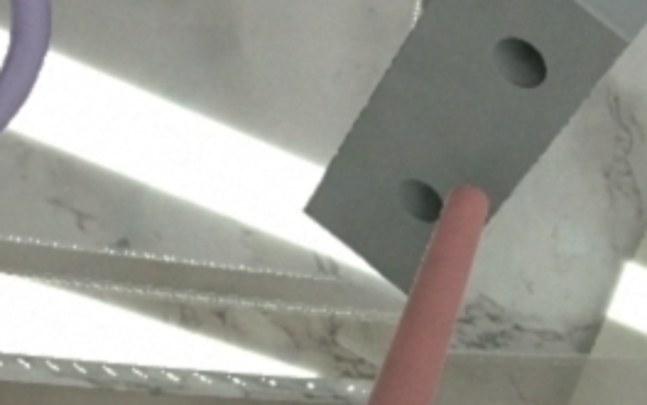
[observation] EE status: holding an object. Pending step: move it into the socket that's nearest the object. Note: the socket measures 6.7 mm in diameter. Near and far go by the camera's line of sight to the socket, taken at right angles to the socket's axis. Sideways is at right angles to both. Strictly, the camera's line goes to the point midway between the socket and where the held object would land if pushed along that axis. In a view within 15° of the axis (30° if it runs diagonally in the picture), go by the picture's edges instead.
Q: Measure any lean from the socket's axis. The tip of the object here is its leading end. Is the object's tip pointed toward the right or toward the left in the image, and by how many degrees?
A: Toward the left, 14.7°
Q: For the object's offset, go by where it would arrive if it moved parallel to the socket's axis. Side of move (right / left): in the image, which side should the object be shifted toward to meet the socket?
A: Left
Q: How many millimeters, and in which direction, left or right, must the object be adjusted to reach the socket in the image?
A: 5 mm, left
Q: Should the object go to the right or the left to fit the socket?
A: It should go to the left.
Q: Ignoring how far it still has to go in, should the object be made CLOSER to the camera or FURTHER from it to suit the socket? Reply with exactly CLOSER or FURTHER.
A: CLOSER
